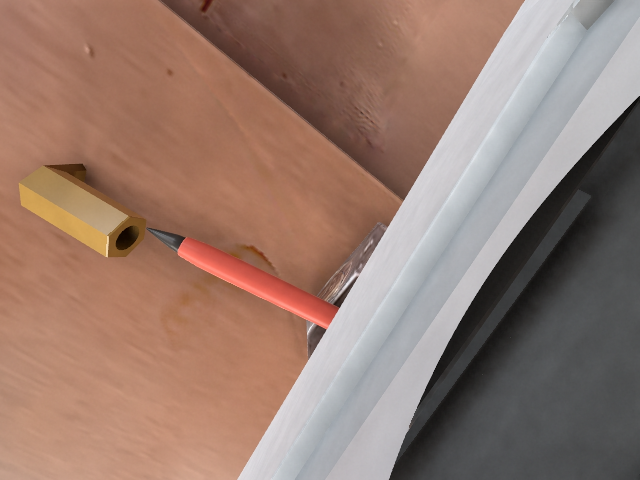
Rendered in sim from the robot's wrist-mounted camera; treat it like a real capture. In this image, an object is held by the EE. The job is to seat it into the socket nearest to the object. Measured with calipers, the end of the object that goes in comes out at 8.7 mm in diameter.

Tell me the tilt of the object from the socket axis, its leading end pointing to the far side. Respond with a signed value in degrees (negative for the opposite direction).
-11
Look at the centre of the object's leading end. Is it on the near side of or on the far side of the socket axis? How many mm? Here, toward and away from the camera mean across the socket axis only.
Far side, 1 mm
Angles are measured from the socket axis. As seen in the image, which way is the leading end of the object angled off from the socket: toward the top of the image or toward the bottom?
bottom
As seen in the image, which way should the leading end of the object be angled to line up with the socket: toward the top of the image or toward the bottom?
top
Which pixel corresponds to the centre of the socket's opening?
(127, 237)
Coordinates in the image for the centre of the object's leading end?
(146, 228)
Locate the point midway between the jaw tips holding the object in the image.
(366, 327)
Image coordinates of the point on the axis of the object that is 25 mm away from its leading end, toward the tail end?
(212, 260)
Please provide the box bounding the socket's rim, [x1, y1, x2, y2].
[115, 225, 139, 250]
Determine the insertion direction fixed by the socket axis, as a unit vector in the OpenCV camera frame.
[-0.87, -0.49, 0.09]
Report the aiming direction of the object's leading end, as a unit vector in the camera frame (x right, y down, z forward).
[-0.88, -0.45, -0.11]
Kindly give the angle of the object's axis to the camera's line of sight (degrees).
70°
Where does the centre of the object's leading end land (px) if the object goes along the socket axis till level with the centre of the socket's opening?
(139, 224)
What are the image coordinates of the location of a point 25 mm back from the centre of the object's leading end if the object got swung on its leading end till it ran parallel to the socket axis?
(206, 263)
